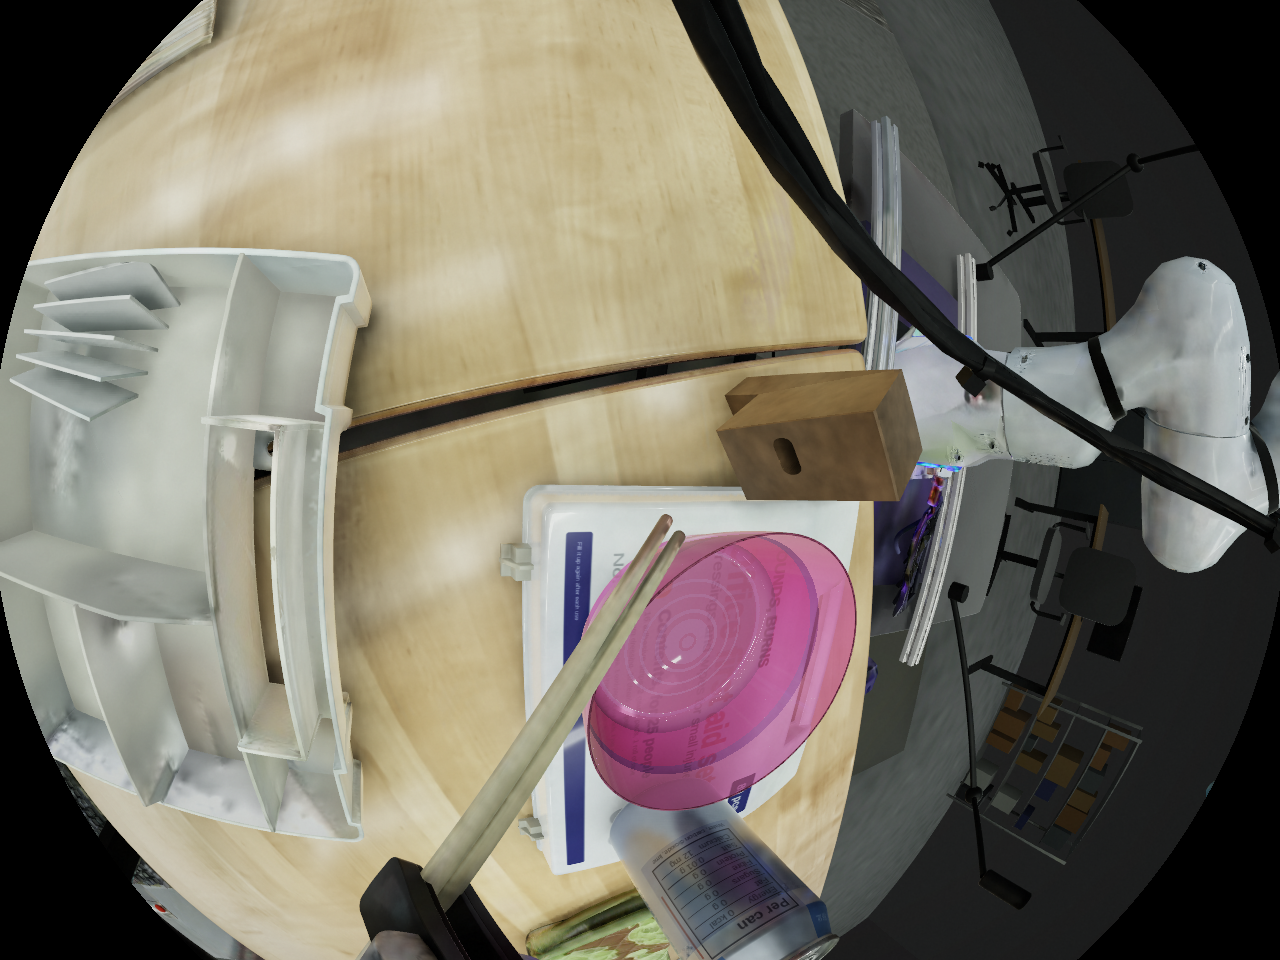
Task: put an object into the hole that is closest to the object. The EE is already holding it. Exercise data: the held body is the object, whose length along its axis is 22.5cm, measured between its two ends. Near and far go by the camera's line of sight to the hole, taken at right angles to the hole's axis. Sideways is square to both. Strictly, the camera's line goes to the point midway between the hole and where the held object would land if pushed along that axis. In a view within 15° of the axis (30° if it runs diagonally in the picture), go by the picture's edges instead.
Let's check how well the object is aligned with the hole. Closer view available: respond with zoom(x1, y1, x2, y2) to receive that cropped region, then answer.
zoom(540, 380, 860, 700)
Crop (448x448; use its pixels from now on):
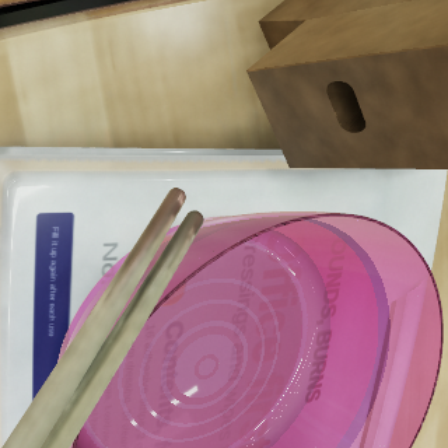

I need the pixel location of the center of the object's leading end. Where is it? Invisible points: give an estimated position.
(189, 202)

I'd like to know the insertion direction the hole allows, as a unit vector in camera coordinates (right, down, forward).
[0.67, -0.54, 0.51]

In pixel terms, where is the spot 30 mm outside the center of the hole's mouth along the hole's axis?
(283, 176)

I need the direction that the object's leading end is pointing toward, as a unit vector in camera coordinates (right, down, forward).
[0.49, -0.69, 0.54]

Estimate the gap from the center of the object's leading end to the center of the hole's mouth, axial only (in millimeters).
52.3

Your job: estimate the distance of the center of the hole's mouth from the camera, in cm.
16.1 cm

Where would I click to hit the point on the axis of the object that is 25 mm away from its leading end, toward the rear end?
(128, 302)

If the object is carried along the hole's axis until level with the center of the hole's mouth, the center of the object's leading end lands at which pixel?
(318, 78)

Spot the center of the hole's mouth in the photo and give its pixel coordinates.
(346, 107)

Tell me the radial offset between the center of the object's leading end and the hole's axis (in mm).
10.2
